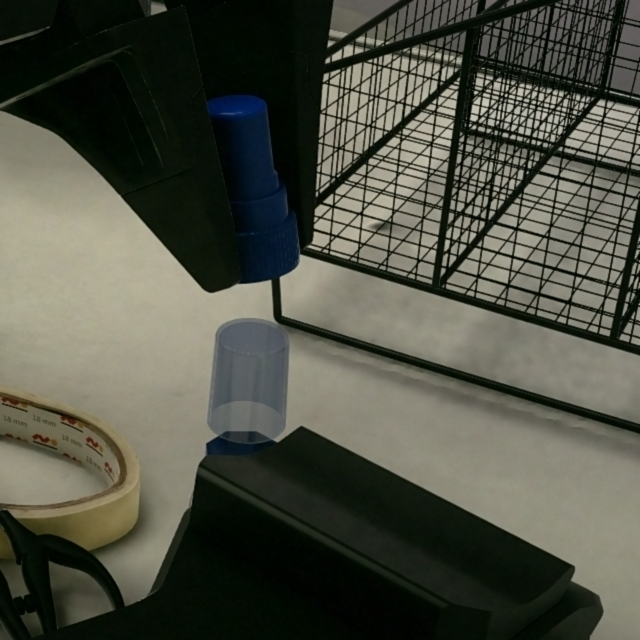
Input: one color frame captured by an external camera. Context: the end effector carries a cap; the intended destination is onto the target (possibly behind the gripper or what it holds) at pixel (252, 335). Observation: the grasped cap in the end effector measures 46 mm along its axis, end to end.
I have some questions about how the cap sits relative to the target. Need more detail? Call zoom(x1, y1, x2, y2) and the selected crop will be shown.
zoom(50, 100, 420, 470)
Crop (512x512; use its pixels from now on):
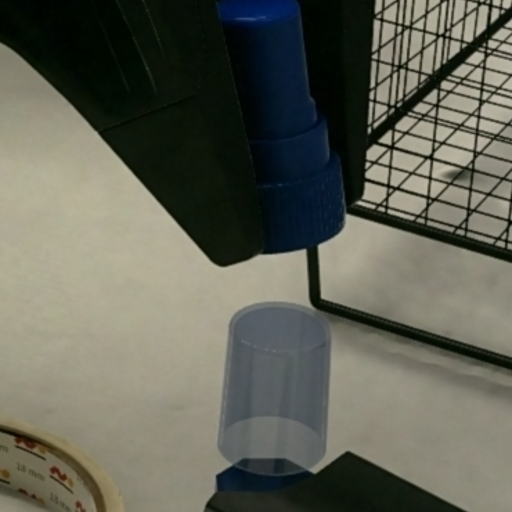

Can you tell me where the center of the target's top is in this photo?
[280, 325]

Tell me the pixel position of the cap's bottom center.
[274, 228]

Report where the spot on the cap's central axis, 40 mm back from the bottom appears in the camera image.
[255, 31]

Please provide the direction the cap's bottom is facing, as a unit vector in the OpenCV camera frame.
[0.07, 0.91, 0.41]

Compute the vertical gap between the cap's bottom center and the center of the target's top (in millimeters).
19.7 mm

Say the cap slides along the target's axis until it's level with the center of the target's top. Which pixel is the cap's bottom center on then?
[268, 315]

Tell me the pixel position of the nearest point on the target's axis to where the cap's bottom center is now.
[286, 238]

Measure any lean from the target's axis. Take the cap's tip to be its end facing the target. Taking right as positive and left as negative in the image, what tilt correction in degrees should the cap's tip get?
-8.9°

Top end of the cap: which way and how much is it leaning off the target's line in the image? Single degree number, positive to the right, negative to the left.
-8.9°

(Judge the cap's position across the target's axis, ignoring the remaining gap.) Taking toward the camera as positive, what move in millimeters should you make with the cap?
3.7 mm

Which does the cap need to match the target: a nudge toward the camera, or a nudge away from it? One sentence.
It needs a nudge toward the camera.

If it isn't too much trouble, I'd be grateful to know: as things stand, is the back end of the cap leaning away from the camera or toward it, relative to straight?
Away

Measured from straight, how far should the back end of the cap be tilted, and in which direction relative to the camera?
5.9°, toward the camera
